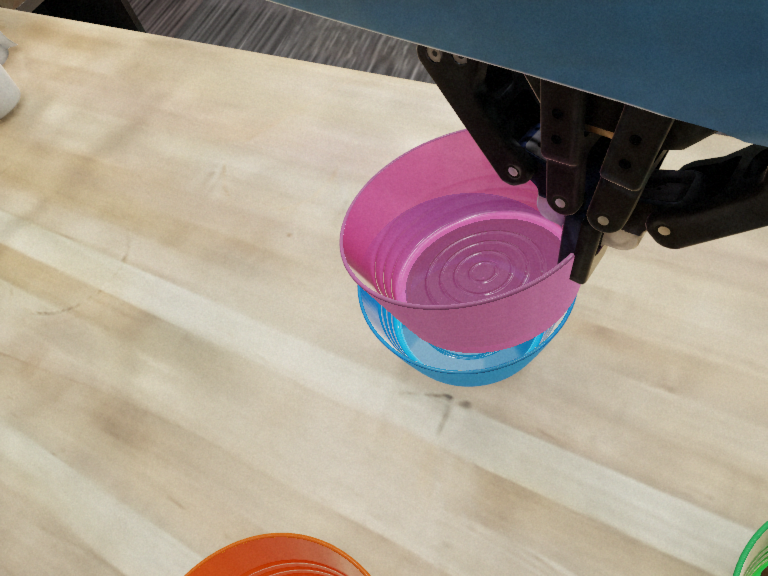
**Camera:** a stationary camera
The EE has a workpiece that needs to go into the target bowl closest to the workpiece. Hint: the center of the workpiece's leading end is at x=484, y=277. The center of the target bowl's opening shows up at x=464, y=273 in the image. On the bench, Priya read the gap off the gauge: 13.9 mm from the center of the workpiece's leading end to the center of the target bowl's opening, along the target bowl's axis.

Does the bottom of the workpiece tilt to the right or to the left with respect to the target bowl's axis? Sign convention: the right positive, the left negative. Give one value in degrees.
9

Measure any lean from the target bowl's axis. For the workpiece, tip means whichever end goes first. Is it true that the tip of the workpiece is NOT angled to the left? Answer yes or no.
yes

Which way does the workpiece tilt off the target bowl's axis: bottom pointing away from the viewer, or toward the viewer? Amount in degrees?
Toward, 8°

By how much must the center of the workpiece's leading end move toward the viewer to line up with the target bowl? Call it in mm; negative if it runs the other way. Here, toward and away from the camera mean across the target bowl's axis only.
-12.8

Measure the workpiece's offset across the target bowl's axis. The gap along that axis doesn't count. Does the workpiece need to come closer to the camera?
No.
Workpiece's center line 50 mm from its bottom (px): x=461, y=203
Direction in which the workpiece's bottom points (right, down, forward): [0.33, 0.64, 0.69]
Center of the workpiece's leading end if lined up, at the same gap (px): x=463, y=258
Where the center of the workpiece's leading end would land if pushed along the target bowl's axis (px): x=485, y=291
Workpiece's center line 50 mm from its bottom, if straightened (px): x=481, y=211
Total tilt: 12°
